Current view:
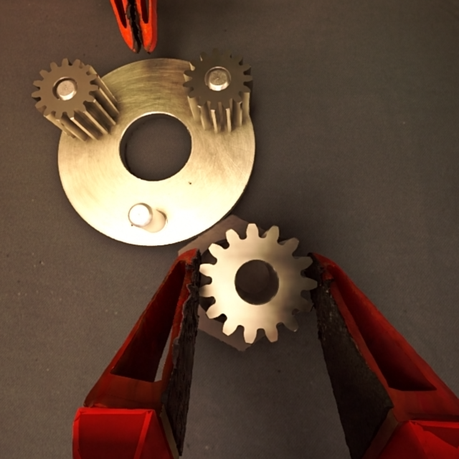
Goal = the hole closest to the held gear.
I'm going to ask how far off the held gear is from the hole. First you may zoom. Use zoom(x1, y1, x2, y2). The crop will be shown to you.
zoom(150, 180, 350, 380)
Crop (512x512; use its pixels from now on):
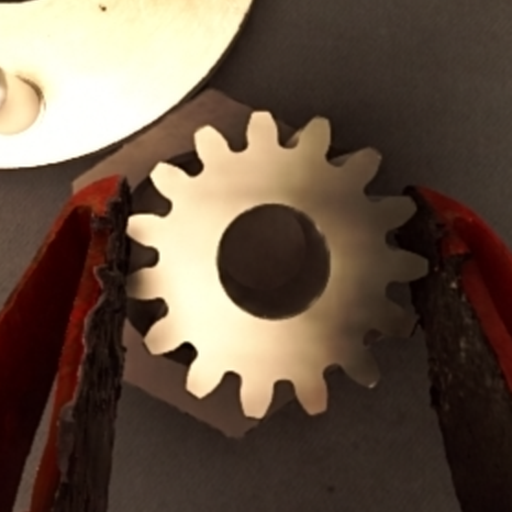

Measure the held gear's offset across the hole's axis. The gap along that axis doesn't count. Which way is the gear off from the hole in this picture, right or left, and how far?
Right, 7.1 mm

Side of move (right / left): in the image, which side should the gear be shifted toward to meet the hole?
Left

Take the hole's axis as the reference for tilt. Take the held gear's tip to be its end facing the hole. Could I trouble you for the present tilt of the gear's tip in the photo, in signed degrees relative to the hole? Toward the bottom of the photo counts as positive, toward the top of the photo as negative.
-3°

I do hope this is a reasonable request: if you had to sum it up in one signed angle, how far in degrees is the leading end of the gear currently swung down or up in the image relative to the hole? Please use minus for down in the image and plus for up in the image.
+3°

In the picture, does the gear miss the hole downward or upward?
It misses upward in the picture.

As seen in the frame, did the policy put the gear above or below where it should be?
Above

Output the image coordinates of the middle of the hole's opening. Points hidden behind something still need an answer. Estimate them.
(223, 256)

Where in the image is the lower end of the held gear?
(262, 245)

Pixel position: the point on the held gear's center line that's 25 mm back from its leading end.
(272, 261)

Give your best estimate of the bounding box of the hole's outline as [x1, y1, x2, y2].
[112, 145, 336, 373]

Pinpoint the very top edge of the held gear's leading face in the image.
(261, 126)

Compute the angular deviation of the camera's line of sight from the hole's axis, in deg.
3 deg

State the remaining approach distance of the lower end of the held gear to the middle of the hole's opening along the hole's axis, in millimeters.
Can't tell exactly when looking along the axis: about 7 to 21 mm. A look from the side would settle it.

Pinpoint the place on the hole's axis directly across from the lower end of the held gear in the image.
(222, 260)

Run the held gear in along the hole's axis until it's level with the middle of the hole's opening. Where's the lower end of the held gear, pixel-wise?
(258, 243)

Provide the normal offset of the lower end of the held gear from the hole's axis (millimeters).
7.5 mm
